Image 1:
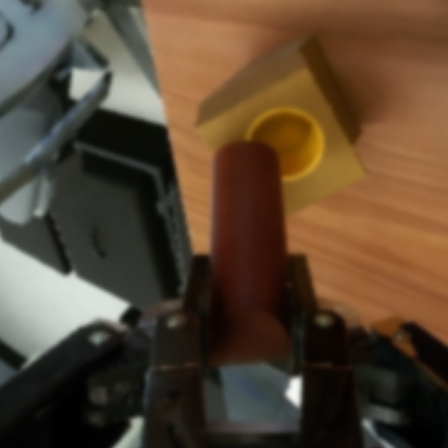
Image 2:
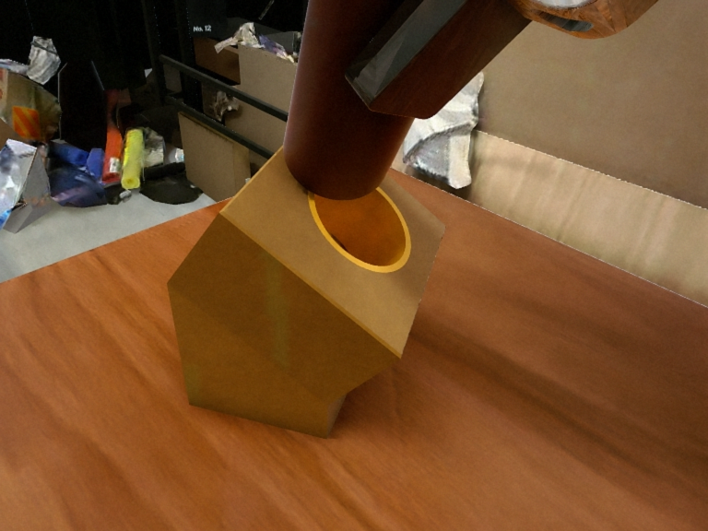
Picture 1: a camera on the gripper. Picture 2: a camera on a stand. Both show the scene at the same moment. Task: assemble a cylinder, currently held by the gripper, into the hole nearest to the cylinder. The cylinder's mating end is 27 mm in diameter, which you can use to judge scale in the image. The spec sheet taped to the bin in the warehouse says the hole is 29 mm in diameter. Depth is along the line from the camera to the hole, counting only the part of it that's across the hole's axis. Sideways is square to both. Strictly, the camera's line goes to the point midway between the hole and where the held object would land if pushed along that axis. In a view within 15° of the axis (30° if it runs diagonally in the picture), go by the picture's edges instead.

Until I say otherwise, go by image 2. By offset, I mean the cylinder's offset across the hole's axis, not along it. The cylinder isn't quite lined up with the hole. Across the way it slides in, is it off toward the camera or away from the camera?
away
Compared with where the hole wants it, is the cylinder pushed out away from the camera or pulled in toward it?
Pushed out
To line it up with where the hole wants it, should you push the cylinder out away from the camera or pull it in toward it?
Pull in
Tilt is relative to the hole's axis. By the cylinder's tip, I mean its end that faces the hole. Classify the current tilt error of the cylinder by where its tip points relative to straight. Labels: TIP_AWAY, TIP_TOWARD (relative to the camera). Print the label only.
TIP_AWAY
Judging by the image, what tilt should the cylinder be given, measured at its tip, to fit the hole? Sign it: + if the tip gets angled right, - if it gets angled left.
-11°
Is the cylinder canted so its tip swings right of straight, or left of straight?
Right
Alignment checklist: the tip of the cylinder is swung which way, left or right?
right
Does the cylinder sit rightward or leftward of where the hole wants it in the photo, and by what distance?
Leftward, 16 mm
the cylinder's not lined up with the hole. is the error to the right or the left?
to the left
